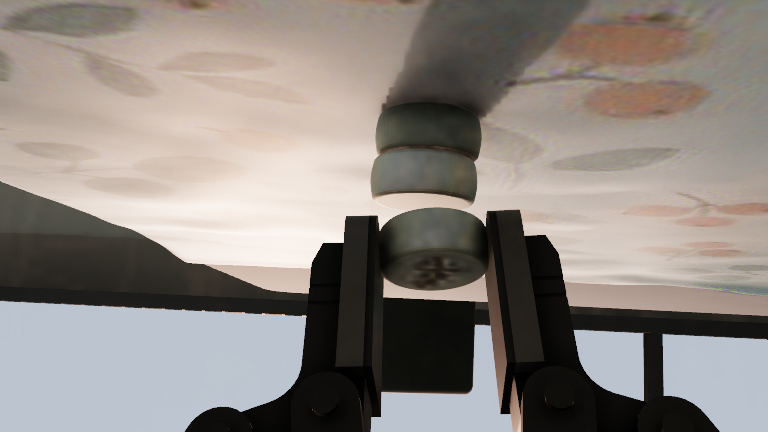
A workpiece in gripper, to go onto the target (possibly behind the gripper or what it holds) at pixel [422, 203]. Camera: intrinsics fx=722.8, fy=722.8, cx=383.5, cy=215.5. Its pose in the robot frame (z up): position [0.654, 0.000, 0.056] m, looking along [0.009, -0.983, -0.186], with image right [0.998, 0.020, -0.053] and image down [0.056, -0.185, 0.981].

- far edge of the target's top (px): (422, 213)
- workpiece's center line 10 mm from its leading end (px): (434, 271)
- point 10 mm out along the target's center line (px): (420, 245)
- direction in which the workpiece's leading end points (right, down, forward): [-0.02, -0.88, 0.47]
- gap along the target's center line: 7 mm
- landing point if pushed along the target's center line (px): (433, 199)
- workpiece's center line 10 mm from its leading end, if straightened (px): (430, 275)
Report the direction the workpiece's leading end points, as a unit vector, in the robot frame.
[-0.06, -0.30, -0.95]
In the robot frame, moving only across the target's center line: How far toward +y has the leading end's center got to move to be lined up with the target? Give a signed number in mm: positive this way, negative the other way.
-5
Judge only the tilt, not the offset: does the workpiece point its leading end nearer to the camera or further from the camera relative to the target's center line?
further
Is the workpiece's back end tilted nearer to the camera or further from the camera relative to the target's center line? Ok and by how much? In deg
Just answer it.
17 deg nearer
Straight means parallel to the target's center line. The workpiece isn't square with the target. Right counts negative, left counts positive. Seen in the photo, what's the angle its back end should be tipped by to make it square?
5°
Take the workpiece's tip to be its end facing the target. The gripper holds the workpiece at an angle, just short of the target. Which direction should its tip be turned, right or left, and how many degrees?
Right, 5 degrees
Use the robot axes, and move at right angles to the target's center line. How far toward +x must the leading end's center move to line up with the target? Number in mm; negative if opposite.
-2
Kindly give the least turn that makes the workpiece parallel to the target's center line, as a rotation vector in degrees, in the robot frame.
[17, -4, 0]
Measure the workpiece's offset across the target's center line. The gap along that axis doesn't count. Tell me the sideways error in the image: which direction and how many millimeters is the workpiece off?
Right, 2 mm
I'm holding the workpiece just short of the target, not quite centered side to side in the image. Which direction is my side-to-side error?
Rightward.
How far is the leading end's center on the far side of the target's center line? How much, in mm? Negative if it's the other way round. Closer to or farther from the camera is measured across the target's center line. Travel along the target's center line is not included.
-5
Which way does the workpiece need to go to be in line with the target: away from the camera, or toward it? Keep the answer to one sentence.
It needs to go away from the camera.
